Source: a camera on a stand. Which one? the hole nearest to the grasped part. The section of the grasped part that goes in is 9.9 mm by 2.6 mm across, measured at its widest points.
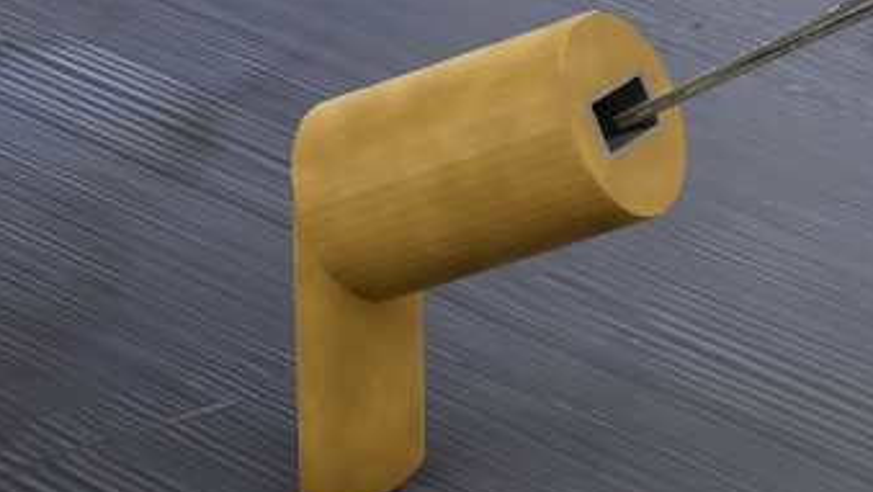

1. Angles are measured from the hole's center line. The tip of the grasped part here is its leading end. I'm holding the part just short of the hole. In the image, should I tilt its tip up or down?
Up
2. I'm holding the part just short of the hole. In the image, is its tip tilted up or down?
Down
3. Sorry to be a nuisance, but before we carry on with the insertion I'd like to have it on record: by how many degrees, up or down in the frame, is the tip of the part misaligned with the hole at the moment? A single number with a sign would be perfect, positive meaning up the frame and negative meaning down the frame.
-6°
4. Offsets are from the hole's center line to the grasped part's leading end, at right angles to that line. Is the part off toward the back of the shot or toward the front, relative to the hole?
Toward the front
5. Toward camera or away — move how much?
1 mm away from the camera.
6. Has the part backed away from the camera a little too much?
No
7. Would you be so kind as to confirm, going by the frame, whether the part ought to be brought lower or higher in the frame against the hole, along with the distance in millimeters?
Higher, 1 mm
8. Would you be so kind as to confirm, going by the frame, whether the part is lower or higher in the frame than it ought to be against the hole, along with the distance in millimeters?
Lower, 1 mm
